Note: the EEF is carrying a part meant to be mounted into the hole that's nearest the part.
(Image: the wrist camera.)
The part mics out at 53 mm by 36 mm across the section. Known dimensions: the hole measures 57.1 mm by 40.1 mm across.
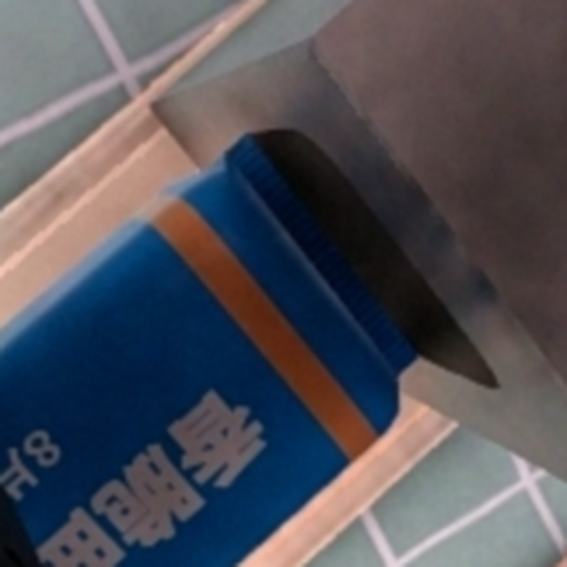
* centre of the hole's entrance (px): (367, 259)
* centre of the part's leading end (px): (336, 250)
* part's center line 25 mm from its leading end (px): (228, 344)
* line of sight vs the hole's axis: 76.6°

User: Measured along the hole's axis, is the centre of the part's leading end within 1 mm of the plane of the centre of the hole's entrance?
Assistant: no
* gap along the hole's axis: 3.2 mm
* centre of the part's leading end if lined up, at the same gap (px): (354, 271)
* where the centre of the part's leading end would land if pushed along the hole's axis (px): (350, 237)

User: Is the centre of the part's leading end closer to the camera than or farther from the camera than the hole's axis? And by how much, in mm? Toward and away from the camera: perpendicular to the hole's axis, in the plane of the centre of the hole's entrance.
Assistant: Hard to tell from this view: somewhere between 10.0 mm closer and 1.0 mm farther. A closer look or another angle would help.

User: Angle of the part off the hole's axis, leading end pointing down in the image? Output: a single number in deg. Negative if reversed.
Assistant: 0.9

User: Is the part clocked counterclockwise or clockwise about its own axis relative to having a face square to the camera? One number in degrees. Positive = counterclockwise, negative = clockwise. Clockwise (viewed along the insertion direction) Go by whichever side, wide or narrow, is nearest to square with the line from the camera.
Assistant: -16.4
